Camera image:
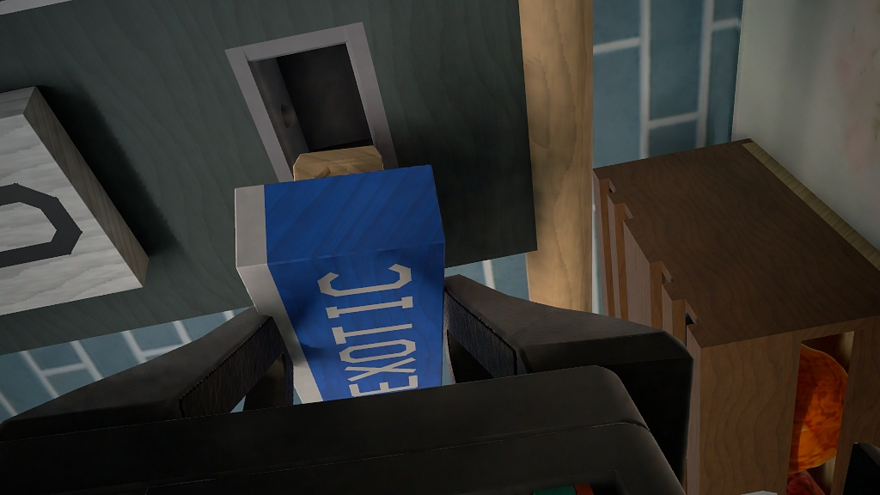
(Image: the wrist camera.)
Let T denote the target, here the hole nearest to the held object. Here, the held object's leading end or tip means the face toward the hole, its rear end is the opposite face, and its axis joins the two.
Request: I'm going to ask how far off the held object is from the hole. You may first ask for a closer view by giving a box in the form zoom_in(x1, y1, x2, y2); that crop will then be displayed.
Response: zoom_in(110, 0, 540, 430)
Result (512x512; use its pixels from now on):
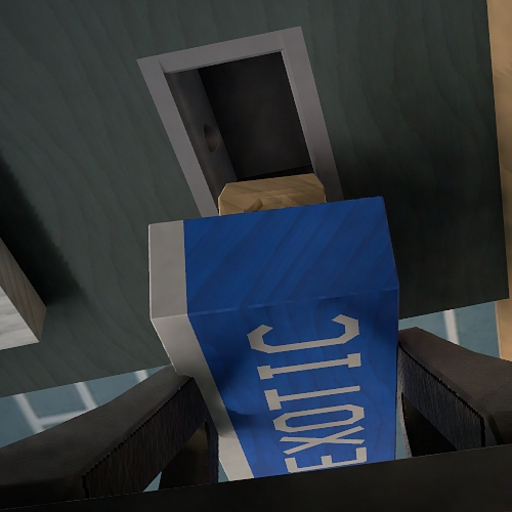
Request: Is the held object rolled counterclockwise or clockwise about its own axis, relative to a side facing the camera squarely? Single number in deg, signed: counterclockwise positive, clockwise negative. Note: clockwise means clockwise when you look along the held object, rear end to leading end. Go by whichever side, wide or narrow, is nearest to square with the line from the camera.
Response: 3
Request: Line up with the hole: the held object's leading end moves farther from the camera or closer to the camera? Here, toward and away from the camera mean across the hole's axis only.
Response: closer
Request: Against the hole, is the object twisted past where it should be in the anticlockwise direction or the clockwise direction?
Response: clockwise
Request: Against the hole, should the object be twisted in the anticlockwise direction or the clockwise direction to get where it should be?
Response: anticlockwise
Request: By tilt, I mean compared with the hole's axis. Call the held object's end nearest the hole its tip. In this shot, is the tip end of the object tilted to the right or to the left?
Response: It's tilted to the left.
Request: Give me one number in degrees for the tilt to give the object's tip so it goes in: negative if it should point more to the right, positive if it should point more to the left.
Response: -2°
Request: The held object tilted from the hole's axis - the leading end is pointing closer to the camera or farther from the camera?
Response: closer
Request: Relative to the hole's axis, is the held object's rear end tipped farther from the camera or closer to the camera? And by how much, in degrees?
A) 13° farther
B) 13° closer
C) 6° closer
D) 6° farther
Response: A
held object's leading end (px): (281, 236)
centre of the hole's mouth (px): (257, 159)
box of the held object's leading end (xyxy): [222, 170, 329, 292]
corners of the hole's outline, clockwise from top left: (166, 74), (283, 50), (332, 230), (235, 250)
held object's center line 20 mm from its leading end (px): (291, 327)
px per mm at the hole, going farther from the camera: 4.3
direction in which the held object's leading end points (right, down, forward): [-0.15, -0.86, 0.49]
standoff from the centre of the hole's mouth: 7.4 mm
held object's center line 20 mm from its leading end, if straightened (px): (286, 312)
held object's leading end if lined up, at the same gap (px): (258, 184)
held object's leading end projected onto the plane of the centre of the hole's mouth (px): (279, 211)
